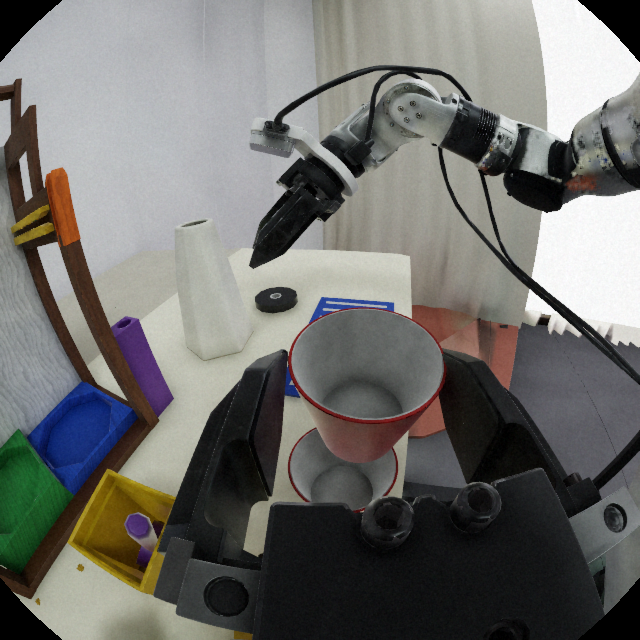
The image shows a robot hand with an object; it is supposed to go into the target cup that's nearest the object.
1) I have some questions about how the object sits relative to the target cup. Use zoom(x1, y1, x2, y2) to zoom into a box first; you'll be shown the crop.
zoom(250, 250, 540, 540)
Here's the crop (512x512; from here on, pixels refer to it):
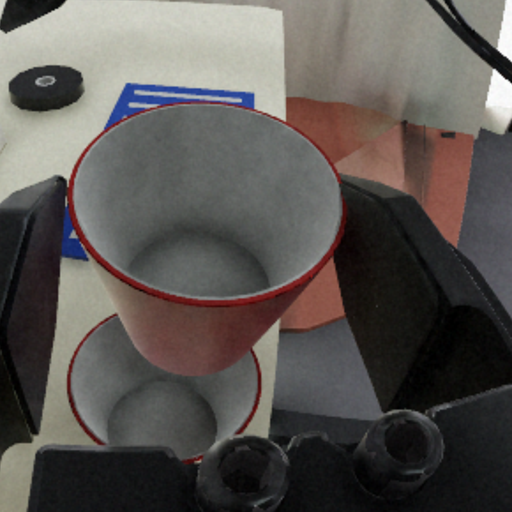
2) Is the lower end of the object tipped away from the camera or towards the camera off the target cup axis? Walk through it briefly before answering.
If it were straight, the object would be seen about 36° from end-on
It's seen about 30° from end-on
Its top leans 36 - 30 = 6° towards the camera, so its lower end points away from the camera
Answer: Away
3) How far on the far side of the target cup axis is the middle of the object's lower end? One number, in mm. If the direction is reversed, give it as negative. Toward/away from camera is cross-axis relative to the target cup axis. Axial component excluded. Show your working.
Lower end at (193, 316), target cup at (164, 376)
Gap along the axis ≈ 15.7 mm
Pushed straight in, it lands at (189, 347)
Its miss has a component of 30.0 px away from the camera
Scale that way ≈ 2.96 px/mm
Offset = 30.0 / 2.96 = 10.1 mm
Answer: +10.1
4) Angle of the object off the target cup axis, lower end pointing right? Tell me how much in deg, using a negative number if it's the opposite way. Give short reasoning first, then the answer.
Lower end at (193, 316)
50 mm back along its center line: (209, 183)
If it were straight, that would be at (205, 164)
The difference has a component of 4.0 px right
At about 5.14 px/mm, that's 4.0 / 5.14 = 0.8 mm
Its top leans asin(0.8 / 50) = 1° that way, so its lower end points left
Answer: -1
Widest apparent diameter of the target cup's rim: 182 px
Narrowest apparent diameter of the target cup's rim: 153 px
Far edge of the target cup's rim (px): (171, 306)
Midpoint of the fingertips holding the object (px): (203, 177)
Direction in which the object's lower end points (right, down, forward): [0.04, 0.79, 0.62]
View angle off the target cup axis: 29°
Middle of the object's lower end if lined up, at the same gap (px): (165, 346)
